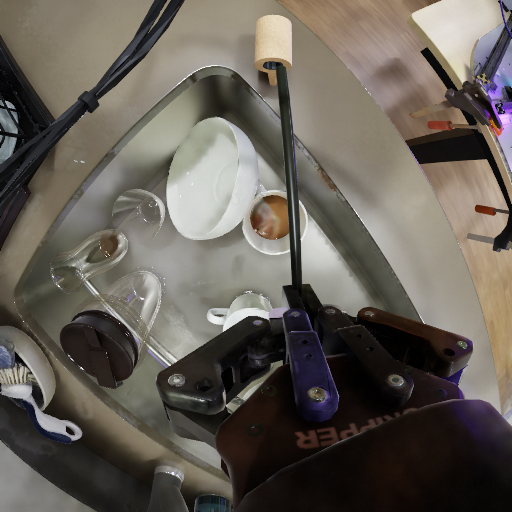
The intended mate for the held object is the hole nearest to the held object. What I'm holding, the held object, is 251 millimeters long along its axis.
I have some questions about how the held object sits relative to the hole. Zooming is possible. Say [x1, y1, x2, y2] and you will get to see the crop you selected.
[230, 10, 330, 110]
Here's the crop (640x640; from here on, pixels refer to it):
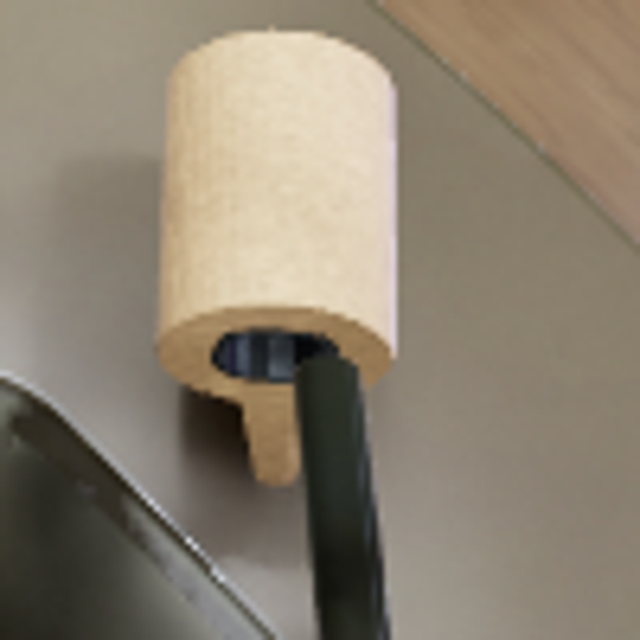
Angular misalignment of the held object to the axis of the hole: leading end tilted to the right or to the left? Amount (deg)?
Left, 5°
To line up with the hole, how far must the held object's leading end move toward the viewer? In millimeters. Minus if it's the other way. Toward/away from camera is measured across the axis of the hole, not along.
-10
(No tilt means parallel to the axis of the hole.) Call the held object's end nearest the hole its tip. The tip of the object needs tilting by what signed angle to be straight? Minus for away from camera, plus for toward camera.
+13°
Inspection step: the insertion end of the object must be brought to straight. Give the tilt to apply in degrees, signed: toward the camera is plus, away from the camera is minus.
13°
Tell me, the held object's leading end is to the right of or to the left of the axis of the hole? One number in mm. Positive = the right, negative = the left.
+6
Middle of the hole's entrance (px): (275, 356)
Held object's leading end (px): (325, 371)
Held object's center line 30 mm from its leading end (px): (348, 573)
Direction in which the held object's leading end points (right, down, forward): [-0.04, -1.00, 0.00]
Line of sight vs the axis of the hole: 62°
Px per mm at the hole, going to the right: 8.3
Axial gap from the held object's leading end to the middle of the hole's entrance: 7 mm
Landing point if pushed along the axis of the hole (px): (325, 322)
